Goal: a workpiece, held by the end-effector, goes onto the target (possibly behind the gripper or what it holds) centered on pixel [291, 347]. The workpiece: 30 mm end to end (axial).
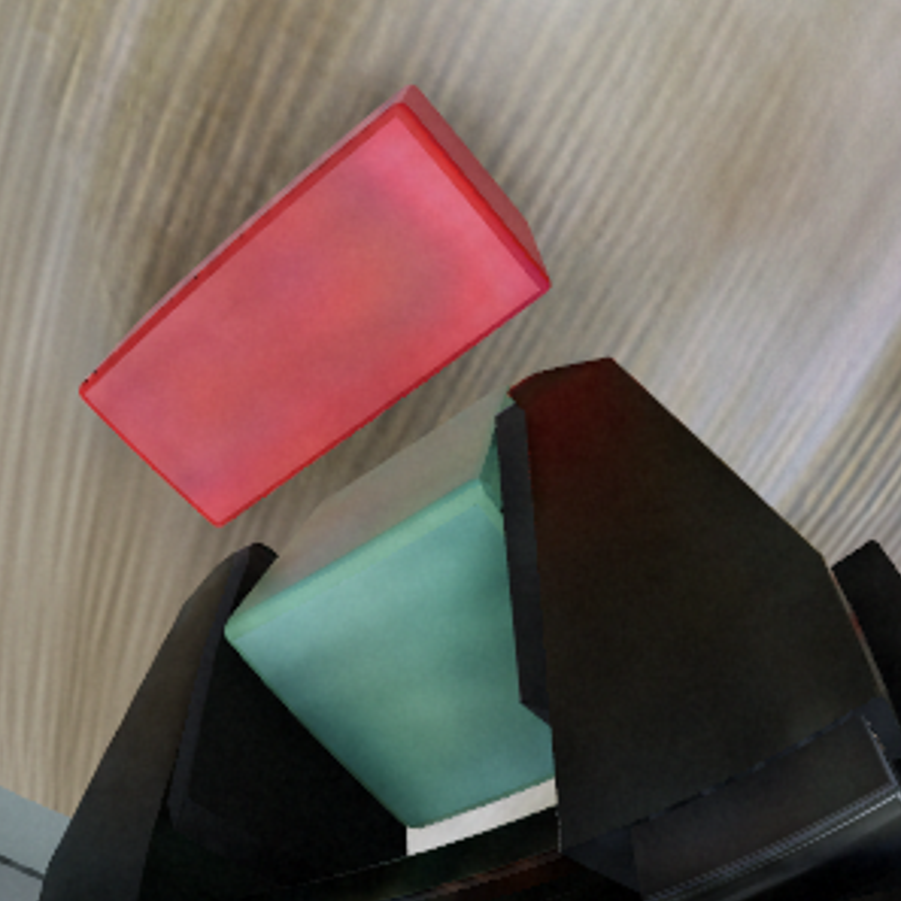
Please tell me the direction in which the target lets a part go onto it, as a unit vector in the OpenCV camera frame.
[-0.01, -0.34, 0.94]

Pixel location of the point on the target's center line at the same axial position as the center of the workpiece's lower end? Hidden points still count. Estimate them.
(269, 397)

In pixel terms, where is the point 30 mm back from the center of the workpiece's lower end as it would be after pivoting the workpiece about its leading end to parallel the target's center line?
(493, 739)

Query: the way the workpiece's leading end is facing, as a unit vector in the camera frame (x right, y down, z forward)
[0.14, -0.13, 0.98]

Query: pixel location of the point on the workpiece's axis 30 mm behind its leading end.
(440, 689)

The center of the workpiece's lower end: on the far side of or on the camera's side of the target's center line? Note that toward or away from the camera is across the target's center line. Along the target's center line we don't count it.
Far side

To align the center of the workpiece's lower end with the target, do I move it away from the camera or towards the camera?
Towards

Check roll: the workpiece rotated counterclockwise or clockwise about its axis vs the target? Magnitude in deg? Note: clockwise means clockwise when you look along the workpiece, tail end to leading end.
Clockwise, 2°

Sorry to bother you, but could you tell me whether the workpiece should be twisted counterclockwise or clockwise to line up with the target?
Counterclockwise

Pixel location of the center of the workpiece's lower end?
(480, 538)

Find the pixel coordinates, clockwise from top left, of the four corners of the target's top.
(71, 394), (400, 98), (557, 289), (216, 534)

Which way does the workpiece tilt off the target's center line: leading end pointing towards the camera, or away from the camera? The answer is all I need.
Away

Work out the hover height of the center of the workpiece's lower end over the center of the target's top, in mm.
13.0 mm

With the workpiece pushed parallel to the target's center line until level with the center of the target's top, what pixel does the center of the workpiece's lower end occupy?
(477, 477)
